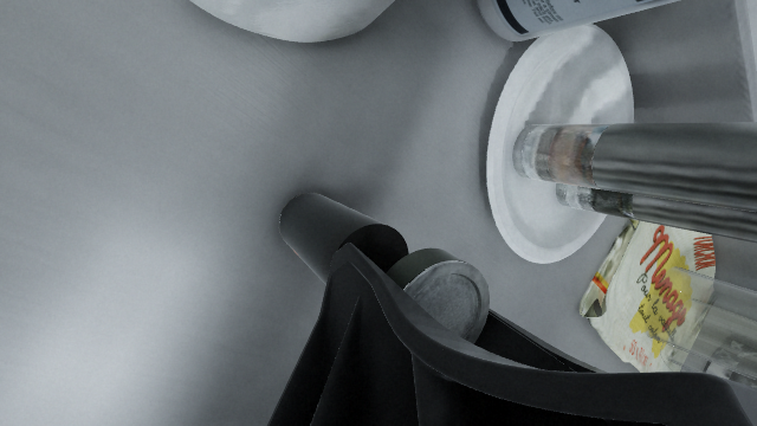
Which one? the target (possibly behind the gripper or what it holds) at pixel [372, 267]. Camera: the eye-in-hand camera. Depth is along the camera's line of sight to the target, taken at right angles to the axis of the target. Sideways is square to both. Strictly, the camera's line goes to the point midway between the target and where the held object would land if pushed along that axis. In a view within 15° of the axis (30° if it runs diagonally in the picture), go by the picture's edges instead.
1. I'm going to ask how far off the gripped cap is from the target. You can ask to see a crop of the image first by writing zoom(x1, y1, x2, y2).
zoom(250, 170, 470, 390)
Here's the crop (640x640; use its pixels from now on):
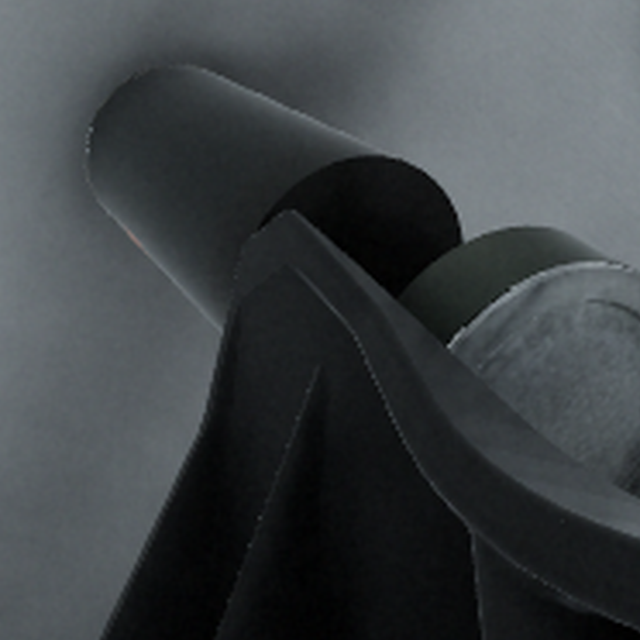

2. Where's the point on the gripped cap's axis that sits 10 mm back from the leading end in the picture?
[548, 421]

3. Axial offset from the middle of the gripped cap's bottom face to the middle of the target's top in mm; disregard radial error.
36.3 mm

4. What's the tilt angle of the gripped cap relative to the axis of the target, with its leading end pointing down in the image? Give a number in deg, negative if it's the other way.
-4

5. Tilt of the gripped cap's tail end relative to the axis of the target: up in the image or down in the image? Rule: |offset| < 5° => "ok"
ok

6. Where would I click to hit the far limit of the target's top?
[438, 339]

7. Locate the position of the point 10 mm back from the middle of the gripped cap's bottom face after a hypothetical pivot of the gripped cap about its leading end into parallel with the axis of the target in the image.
[552, 418]

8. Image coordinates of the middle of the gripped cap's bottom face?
[500, 380]

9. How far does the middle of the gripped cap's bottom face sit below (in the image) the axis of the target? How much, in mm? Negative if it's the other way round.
-0.3

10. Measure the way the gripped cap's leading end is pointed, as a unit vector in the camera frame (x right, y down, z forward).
[-0.44, -0.24, 0.86]

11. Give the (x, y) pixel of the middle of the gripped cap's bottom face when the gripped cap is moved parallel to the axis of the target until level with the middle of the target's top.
[358, 279]

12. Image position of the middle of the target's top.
[357, 281]
